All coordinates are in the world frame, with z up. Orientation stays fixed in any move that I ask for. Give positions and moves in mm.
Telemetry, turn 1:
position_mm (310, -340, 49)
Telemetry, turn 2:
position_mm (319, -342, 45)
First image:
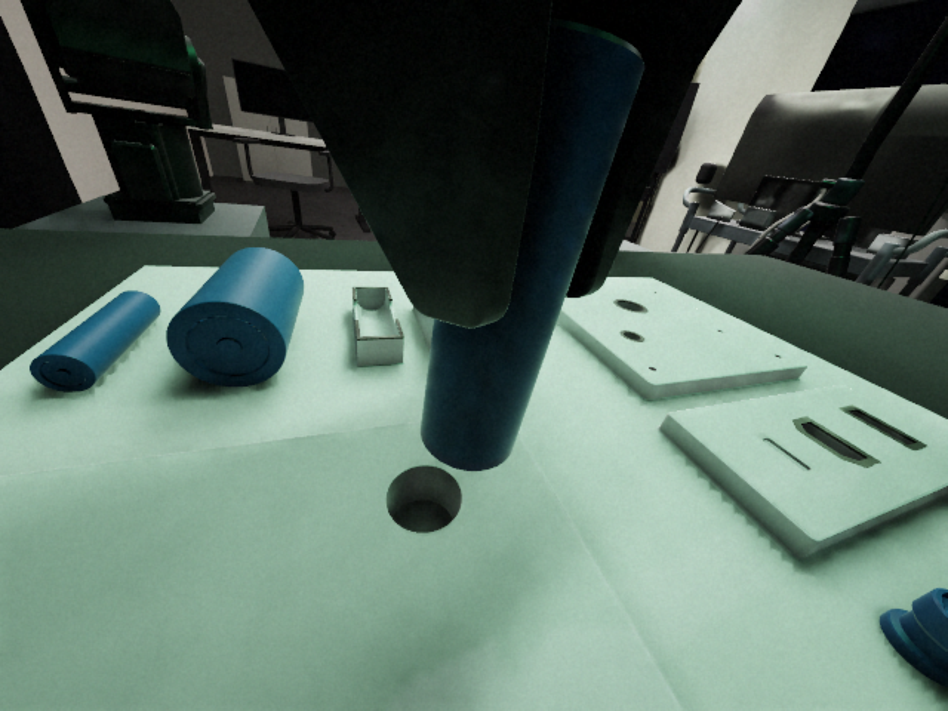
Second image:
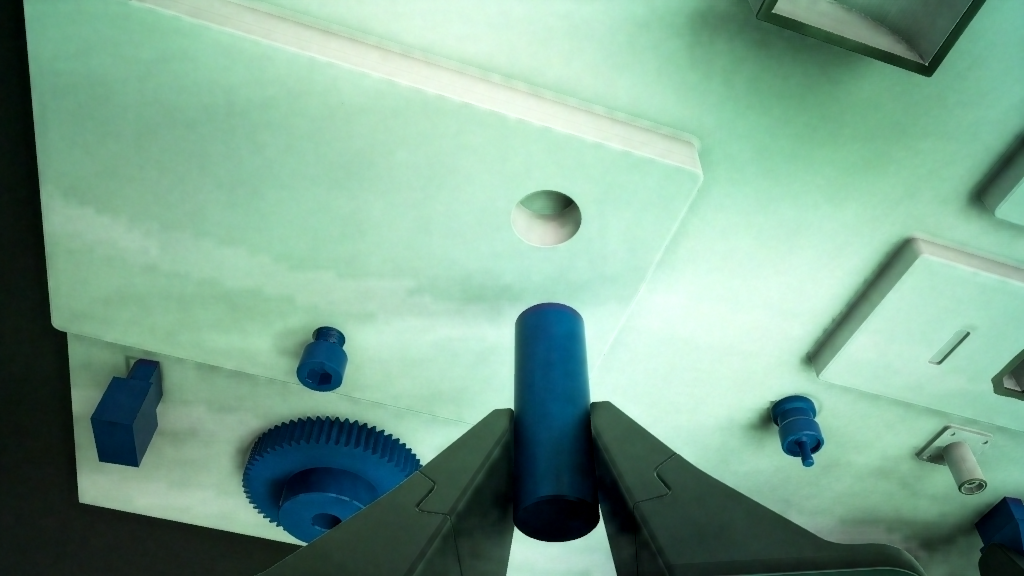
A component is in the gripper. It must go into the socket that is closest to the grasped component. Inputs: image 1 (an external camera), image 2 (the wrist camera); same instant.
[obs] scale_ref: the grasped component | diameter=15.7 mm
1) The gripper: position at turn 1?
(310, -340, 49)
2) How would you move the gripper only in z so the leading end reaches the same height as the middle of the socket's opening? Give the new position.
(319, -342, 18)
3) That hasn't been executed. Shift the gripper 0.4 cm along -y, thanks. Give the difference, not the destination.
(0, -4, 0)
